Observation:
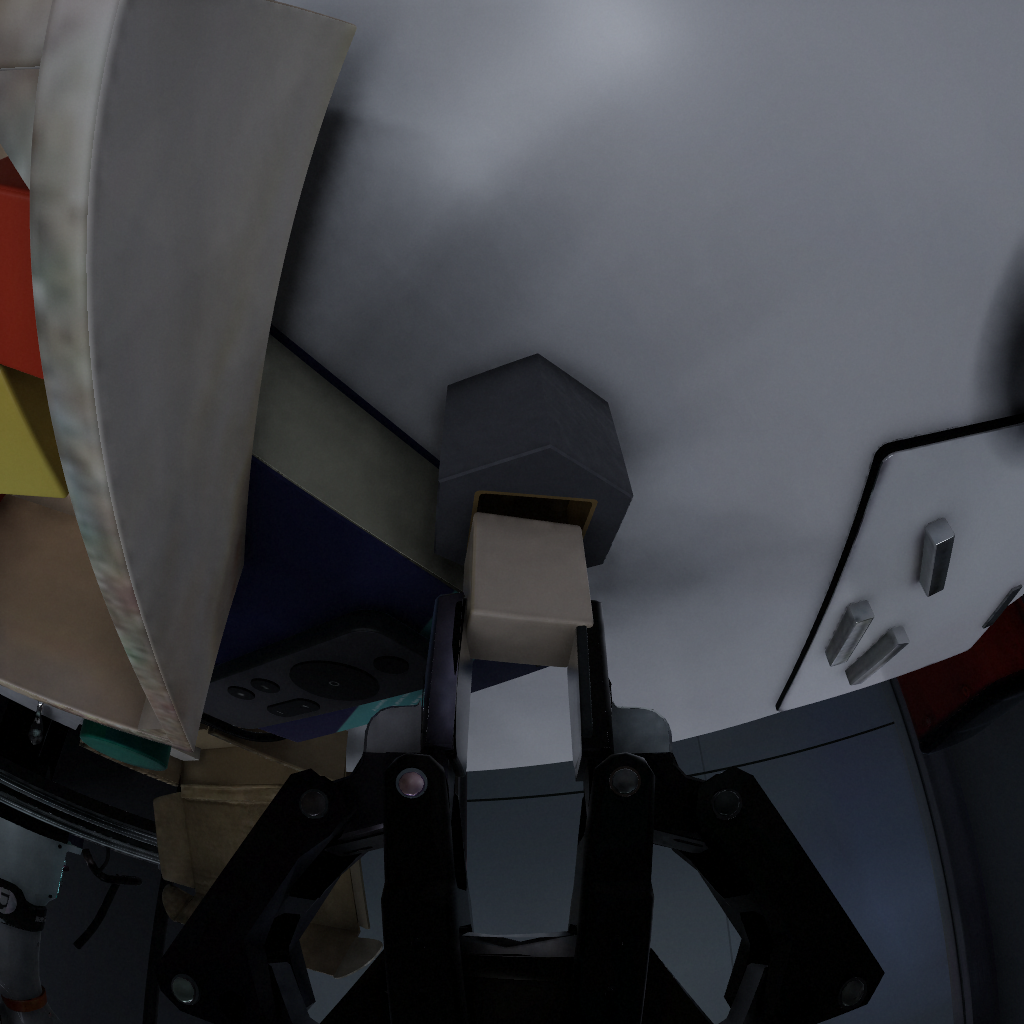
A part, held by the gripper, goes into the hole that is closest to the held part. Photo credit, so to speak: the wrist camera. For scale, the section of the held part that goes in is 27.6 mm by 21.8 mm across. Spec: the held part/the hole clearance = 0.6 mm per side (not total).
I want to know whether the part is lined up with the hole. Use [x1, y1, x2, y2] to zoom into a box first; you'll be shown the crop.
[400, 440, 660, 700]
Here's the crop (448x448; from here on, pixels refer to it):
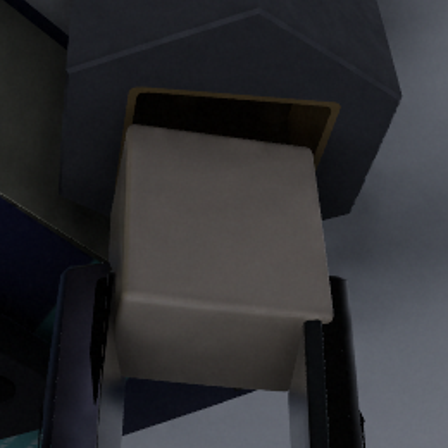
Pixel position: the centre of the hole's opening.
(222, 150)
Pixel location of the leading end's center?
(207, 180)
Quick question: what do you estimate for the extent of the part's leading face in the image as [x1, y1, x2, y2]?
[110, 120, 313, 232]
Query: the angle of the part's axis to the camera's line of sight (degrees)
51°
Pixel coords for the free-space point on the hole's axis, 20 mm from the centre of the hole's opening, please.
(230, 260)
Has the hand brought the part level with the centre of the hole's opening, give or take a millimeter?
No
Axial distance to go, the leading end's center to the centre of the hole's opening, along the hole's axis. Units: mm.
4.3 mm
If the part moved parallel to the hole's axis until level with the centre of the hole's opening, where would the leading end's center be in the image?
(206, 158)
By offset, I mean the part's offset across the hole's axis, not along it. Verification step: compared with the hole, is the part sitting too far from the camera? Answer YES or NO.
YES
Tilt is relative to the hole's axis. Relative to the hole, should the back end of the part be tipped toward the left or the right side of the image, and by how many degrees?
Toward the right side, 3 degrees
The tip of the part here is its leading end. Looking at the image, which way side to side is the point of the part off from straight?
Right
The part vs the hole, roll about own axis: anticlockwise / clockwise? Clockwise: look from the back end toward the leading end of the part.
Clockwise
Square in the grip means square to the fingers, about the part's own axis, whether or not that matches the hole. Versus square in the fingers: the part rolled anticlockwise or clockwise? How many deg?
Clockwise, 12°
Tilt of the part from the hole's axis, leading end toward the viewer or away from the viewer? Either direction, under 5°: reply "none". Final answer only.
none
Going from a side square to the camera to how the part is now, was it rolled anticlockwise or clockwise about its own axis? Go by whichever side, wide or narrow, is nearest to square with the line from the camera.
Clockwise
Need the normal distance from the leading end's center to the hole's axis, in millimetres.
3.0 mm
